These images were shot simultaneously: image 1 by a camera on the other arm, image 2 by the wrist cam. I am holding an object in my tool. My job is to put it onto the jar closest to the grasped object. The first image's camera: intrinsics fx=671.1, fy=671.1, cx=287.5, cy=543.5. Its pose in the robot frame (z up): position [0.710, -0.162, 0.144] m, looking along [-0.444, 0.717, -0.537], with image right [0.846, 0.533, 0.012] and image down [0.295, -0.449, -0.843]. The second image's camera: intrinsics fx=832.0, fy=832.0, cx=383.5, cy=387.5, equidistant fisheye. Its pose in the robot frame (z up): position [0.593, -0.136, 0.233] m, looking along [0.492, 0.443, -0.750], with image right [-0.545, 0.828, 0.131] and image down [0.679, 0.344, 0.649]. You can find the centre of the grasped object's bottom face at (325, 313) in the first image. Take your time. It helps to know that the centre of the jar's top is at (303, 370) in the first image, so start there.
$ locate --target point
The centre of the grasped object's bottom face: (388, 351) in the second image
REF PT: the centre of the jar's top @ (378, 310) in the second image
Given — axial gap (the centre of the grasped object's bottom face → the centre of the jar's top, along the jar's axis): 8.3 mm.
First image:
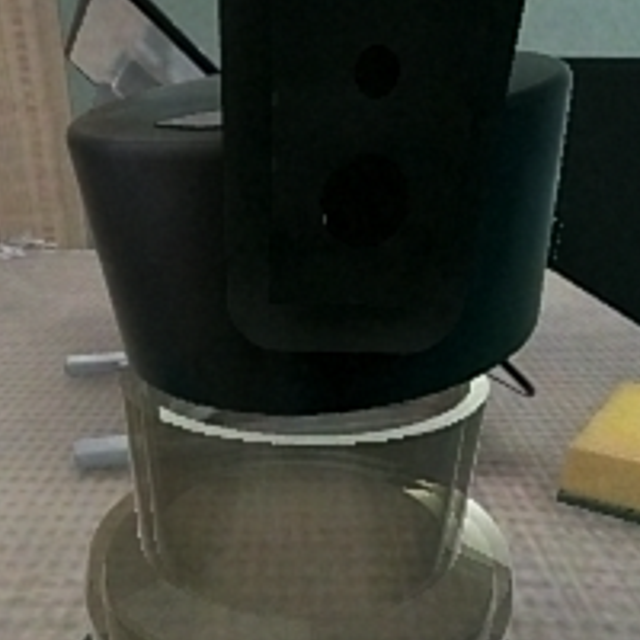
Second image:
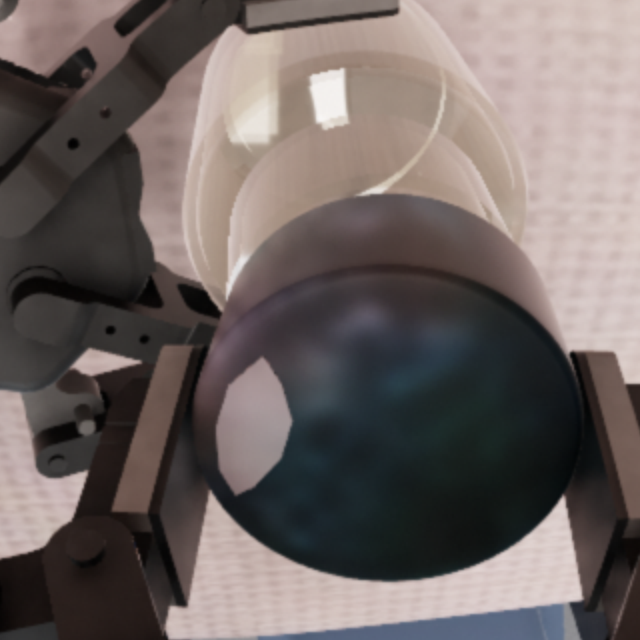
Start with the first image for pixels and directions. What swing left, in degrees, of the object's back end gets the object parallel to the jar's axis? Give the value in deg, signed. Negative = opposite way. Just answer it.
-6

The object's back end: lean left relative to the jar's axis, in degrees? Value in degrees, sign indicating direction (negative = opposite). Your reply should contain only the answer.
6

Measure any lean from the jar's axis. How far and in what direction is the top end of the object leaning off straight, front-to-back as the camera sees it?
9° toward the camera

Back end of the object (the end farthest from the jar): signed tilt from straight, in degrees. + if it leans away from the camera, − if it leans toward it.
-9°
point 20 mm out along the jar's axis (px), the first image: (307, 227)
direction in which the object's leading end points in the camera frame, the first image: [0.10, 0.75, 0.65]
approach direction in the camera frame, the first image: [-0.01, 0.84, 0.54]
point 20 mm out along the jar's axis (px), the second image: (393, 381)
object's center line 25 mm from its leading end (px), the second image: (387, 437)
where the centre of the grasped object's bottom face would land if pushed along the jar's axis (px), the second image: (382, 323)
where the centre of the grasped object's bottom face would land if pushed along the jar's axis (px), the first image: (323, 368)
